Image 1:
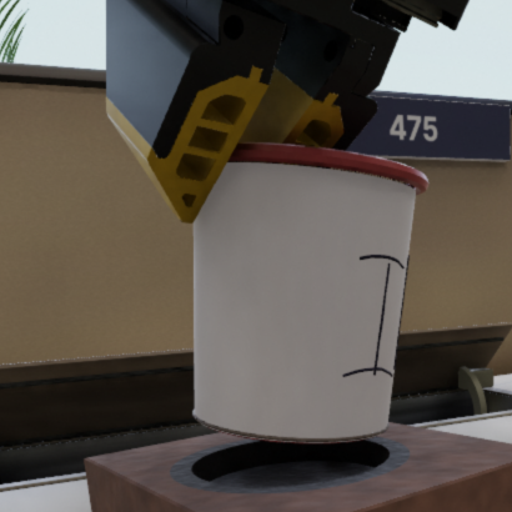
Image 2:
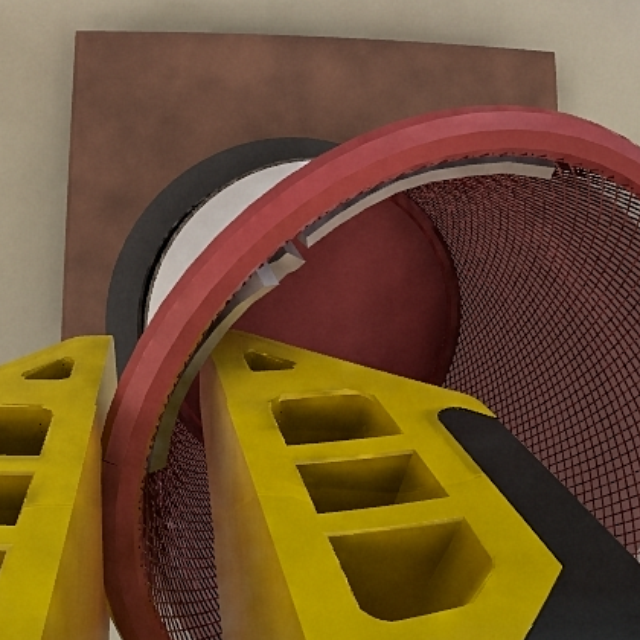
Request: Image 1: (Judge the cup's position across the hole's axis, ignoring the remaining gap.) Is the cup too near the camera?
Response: No
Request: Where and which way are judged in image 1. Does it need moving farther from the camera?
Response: No.
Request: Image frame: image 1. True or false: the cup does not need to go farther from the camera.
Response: True
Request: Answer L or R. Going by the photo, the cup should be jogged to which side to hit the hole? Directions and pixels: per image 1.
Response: L
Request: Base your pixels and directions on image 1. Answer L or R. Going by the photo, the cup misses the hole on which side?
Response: R
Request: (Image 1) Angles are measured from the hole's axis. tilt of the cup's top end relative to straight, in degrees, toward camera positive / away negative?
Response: +1.8°
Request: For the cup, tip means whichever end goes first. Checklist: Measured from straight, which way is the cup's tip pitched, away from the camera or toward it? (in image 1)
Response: The tip is pitched 1.8° away from the camera.
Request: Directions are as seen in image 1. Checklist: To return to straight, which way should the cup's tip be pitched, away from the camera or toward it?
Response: The tip should be pitched 1.8° toward the camera.
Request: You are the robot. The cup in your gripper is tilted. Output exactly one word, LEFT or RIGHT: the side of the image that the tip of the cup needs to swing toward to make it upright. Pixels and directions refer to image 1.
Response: RIGHT
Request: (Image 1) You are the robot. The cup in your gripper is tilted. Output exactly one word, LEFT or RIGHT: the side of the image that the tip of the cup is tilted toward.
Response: LEFT
